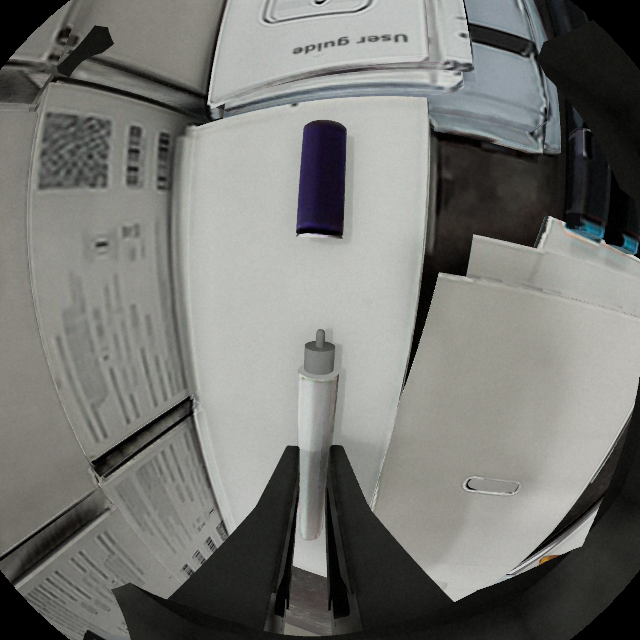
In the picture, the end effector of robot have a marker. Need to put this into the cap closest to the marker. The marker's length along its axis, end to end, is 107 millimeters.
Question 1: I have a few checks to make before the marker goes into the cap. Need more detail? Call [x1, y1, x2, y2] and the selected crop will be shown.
[200, 200, 430, 430]
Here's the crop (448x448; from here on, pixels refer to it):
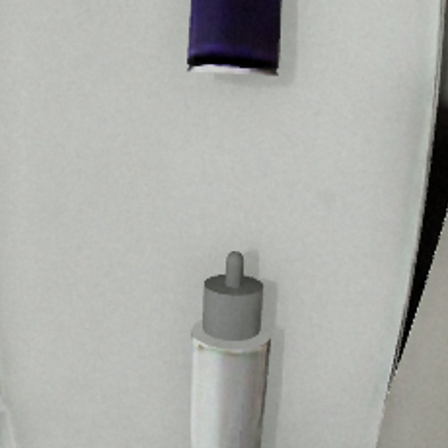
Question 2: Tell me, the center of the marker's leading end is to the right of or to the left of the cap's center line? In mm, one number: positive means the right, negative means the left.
1.8
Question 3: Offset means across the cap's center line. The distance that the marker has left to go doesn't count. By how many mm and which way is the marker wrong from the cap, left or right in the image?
1.8 mm right
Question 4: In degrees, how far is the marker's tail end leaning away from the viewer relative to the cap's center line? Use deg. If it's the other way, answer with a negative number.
-2
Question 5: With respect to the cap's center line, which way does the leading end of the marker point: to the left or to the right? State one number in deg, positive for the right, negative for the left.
0
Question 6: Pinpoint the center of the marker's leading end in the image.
(235, 251)
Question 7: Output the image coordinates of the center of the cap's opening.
(232, 72)
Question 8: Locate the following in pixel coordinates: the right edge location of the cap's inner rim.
(270, 75)
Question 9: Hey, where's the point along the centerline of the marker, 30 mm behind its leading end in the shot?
(226, 417)
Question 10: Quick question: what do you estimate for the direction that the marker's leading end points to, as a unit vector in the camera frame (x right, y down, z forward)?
[0.05, -0.96, -0.26]
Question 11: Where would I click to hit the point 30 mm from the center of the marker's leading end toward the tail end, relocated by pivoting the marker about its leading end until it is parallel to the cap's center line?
(226, 413)
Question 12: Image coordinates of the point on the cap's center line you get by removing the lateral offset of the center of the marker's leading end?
(223, 250)
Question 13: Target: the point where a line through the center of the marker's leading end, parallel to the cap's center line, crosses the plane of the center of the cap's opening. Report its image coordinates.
(245, 73)
